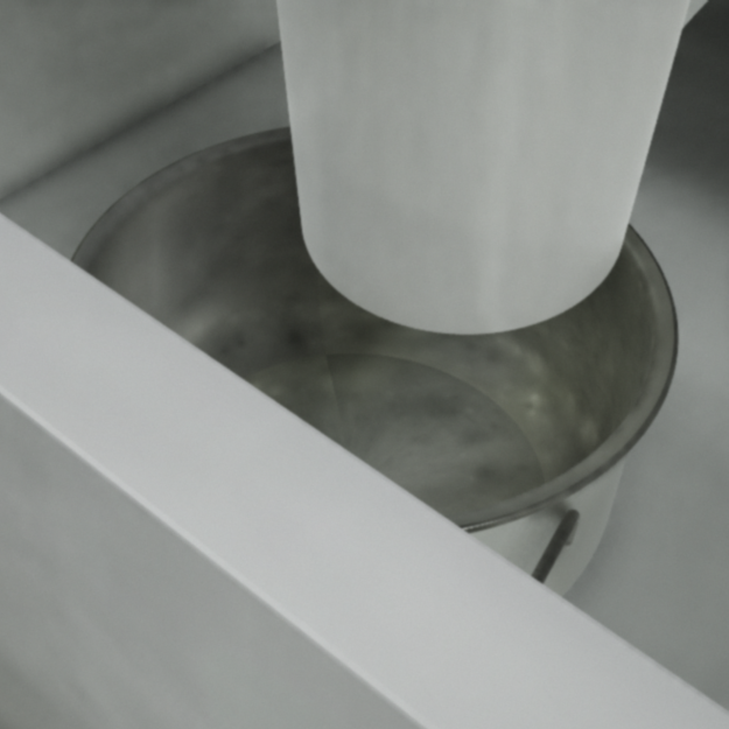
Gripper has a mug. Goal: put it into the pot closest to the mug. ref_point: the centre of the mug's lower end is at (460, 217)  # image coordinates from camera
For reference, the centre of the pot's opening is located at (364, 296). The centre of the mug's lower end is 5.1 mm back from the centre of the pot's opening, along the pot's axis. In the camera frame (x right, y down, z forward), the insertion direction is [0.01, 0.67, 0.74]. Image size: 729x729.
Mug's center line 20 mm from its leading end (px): (467, 139)
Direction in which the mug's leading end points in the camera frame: [0.05, 0.61, 0.79]
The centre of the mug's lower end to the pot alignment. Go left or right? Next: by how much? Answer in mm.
17.8 mm left
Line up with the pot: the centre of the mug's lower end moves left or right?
Left
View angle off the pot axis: 49 deg
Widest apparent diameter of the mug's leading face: 322 px
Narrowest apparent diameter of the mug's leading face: 221 px
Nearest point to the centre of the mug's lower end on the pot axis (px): (365, 276)
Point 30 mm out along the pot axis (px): (370, 169)
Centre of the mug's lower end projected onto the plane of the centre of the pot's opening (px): (458, 237)
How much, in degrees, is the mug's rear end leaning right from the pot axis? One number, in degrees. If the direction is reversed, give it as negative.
-2
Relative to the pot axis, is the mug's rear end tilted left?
Yes
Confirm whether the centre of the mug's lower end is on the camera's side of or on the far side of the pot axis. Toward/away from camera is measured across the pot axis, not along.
Far side
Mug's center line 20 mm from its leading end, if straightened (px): (470, 133)
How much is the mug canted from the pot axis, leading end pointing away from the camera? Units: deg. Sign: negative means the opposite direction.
5
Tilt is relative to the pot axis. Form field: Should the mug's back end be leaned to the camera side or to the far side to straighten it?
The back end should be leaned 5° to the far side.
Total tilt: 5 deg
